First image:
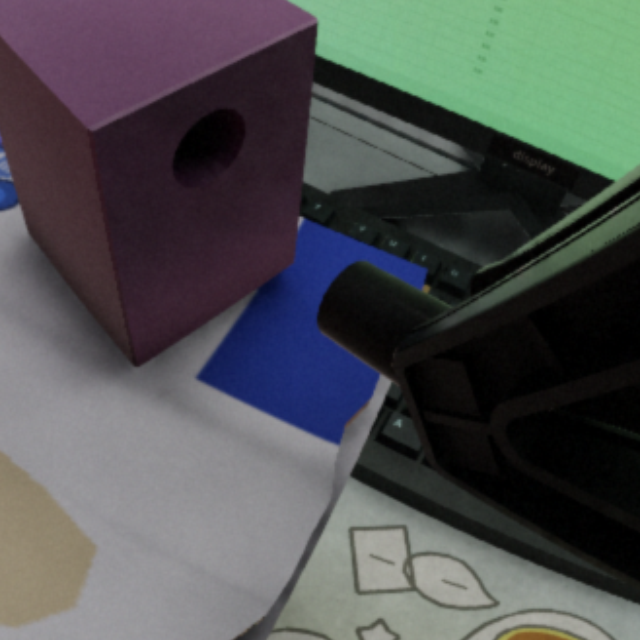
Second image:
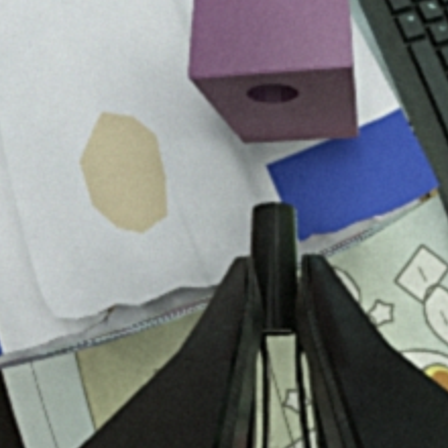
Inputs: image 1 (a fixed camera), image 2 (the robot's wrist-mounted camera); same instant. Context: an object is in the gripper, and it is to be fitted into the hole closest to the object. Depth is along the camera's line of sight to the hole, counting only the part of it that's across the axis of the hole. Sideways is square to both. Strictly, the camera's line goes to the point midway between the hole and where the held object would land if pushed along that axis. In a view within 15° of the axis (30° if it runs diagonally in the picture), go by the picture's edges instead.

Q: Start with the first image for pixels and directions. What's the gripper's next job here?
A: Tilt the object's back end 8° down in the image and 9° away from the camera, pivoting on its leading end. Move the object 2.8 mm up in the image and 3.2 mm toward the camera. Then slide it straight in.
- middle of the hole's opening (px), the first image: [210, 149]
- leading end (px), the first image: [346, 298]
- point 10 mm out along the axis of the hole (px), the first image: [266, 196]
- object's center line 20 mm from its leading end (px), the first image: [505, 392]
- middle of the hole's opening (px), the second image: [272, 94]
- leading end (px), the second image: [273, 209]
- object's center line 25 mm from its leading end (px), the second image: [274, 331]
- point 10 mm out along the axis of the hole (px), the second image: [272, 139]
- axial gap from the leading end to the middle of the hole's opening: 23.6 mm
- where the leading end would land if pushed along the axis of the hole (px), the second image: [272, 101]
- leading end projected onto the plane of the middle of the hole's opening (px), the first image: [206, 176]
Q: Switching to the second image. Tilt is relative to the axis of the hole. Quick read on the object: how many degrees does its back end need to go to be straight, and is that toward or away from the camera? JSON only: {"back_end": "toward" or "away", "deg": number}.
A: {"back_end": "away", "deg": 12}
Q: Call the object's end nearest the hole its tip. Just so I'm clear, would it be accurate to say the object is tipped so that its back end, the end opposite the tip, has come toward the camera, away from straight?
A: Yes
